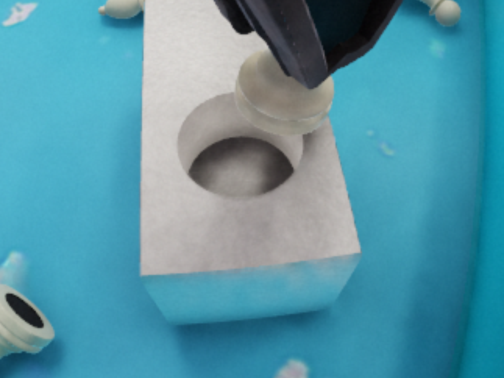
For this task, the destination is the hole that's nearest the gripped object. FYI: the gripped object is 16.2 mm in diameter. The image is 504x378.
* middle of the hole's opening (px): [239, 141]
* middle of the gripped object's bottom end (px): [281, 99]
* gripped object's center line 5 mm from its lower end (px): [287, 78]
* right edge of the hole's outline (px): [303, 142]
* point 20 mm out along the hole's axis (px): [237, 61]
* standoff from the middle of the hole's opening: 4.1 mm
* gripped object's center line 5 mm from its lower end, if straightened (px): [283, 80]
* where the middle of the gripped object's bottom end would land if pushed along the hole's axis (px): [280, 113]
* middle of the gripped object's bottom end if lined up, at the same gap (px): [239, 127]
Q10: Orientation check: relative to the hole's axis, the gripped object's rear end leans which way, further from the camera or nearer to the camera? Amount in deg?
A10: further, 6 deg
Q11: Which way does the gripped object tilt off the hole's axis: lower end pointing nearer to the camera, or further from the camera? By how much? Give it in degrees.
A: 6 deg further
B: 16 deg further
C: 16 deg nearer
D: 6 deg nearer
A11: D
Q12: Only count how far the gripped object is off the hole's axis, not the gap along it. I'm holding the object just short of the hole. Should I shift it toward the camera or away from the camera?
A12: I should shift it toward the camera.
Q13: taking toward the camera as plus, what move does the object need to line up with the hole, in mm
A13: +5.9 mm
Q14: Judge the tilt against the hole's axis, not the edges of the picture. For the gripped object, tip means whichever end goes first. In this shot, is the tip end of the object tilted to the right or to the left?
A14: It's tilted to the left.
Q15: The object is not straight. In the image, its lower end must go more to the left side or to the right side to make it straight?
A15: right
